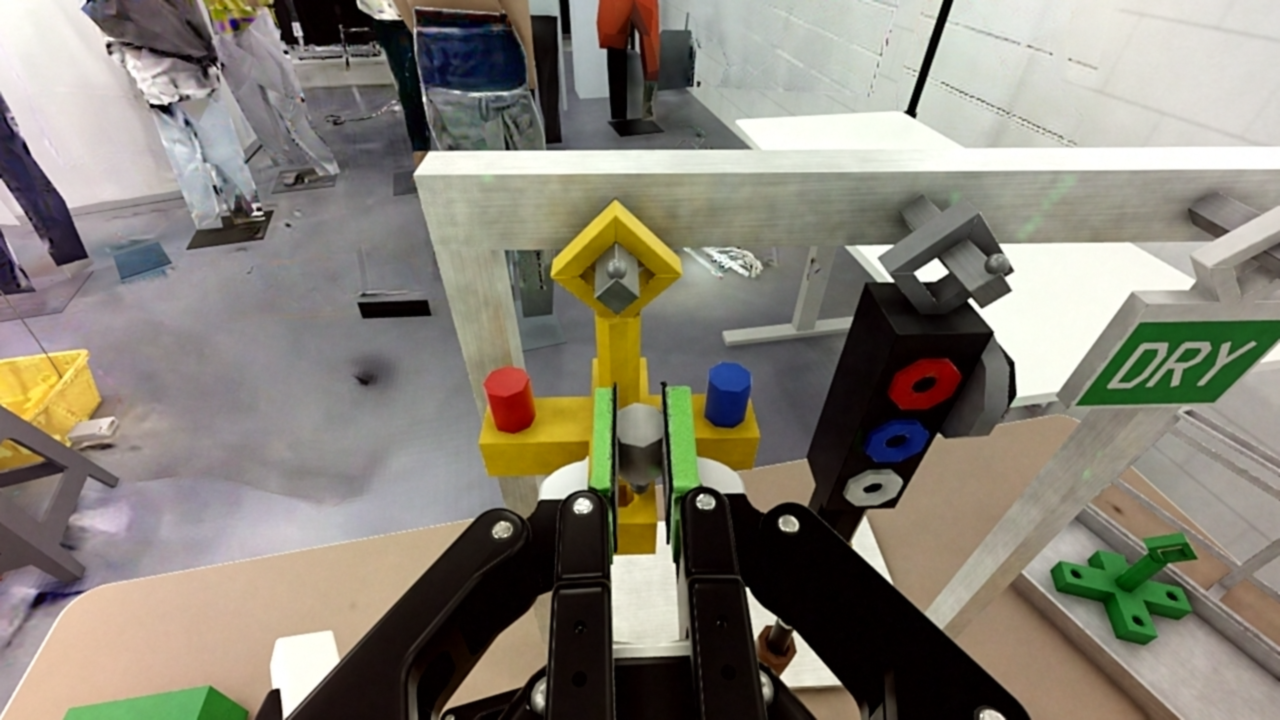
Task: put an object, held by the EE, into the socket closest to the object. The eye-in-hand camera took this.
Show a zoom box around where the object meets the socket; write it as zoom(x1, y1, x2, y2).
zoom(580, 420, 690, 530)
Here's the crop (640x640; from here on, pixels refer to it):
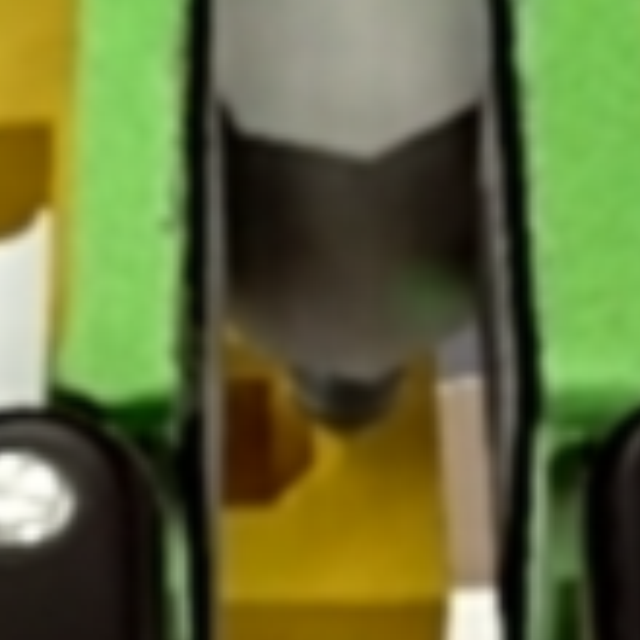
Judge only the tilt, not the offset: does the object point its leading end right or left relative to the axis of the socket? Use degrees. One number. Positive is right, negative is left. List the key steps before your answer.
Leading end at [346, 414]
30 mm back along its center line: [344, 114]
If it were straight, that would be at [351, 83]
The difference has a component of 7.3 px left
At about 18.81 px/mm, that's 7.3 / 18.81 = 0.4 mm
Its top leans asin(0.4 / 30) = 1° that way, so its leading end points right
Answer: +1
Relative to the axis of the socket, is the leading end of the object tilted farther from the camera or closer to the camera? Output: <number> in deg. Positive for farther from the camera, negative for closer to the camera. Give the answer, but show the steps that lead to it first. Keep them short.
If it were straight, the object would be seen about 35° from end-on
It's seen about 31° from end-on
Its top leans 35 - 31 = 4° closer to the camera, so its leading end points farther from the camera
Answer: +4
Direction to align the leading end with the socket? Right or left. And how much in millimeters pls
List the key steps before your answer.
Leading end at [346, 414], socket at [241, 426]
Gap along the axis ≈ 1.4 mm
Pushed straight in, it lands at [346, 427]
Its miss has a component of 105.4 px right
Scale that way ≈ 16.66 px/mm
Offset = 105.4 / 16.66 = 6.3 mm
Answer: Left, 6.3 mm
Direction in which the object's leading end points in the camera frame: [0.00, 0.70, 0.71]
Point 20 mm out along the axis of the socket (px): [236, 216]
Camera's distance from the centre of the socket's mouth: 19.4 cm
